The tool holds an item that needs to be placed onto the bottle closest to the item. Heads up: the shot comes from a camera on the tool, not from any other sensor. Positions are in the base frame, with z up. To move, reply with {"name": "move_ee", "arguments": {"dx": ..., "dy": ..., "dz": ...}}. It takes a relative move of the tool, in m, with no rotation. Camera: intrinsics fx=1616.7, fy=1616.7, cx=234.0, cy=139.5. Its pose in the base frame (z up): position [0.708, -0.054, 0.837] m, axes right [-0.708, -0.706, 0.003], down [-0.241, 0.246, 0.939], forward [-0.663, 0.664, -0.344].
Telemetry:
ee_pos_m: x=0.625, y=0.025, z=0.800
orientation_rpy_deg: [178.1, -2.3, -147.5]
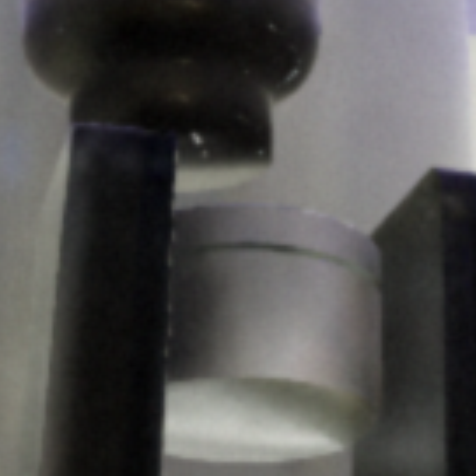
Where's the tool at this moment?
x=0.625, y=0.025, z=0.800
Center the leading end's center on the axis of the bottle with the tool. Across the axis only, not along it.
{"name": "move_ee", "arguments": {"dx": 0.006, "dy": 0.002, "dz": 0.000}}
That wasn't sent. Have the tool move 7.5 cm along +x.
{"name": "move_ee", "arguments": {"dx": 0.075, "dy": 0.000, "dz": 0.000}}
